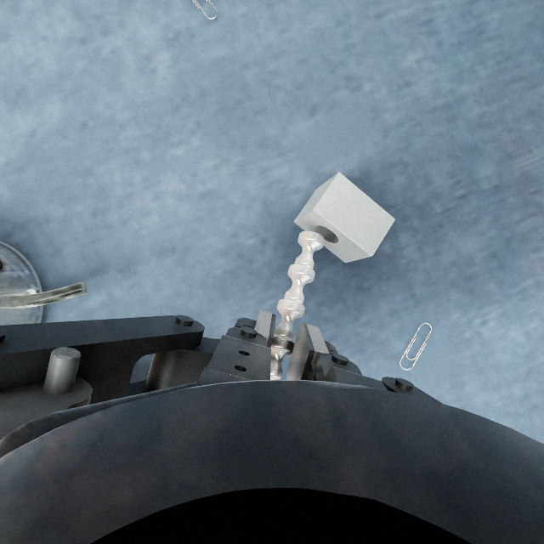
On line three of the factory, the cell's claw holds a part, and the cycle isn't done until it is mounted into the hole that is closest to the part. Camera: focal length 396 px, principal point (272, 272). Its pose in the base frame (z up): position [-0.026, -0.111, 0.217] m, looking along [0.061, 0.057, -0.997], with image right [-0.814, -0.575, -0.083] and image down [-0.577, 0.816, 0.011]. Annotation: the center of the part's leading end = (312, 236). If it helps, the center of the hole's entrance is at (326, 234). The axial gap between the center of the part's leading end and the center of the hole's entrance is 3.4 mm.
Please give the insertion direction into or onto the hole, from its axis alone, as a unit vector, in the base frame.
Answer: [0.03, -0.96, -0.29]
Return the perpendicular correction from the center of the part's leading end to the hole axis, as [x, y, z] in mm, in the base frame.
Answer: [-4.8, -0.8, 2.1]
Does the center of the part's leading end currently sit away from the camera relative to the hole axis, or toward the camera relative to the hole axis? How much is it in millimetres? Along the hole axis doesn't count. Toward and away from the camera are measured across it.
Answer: away, 2 mm
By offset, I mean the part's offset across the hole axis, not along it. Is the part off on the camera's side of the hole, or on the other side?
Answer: the other side
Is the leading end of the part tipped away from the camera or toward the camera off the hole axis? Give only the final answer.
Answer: away
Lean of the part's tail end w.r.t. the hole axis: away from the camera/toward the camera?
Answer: toward
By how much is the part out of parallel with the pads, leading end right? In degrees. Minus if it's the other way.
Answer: 1
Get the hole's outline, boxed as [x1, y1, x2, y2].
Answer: [314, 225, 338, 243]
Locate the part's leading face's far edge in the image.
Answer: (309, 240)
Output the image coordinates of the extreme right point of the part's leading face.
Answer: (324, 240)
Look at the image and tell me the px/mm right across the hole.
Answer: 2.3
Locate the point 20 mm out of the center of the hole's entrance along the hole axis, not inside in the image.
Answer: (302, 270)
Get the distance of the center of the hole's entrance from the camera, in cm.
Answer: 17.7 cm
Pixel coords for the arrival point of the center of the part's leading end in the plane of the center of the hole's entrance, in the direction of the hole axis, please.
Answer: (316, 230)
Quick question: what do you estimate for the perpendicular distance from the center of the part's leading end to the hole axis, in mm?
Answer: 5 mm
